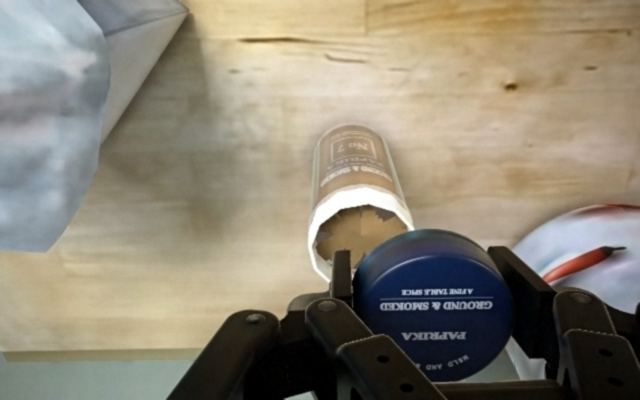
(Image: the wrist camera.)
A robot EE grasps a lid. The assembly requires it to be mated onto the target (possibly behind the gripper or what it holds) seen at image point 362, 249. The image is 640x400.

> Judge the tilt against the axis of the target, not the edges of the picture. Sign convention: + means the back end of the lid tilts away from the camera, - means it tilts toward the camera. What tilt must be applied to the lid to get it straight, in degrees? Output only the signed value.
+5

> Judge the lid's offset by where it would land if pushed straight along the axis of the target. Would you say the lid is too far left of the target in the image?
No

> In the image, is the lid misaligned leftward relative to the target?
No
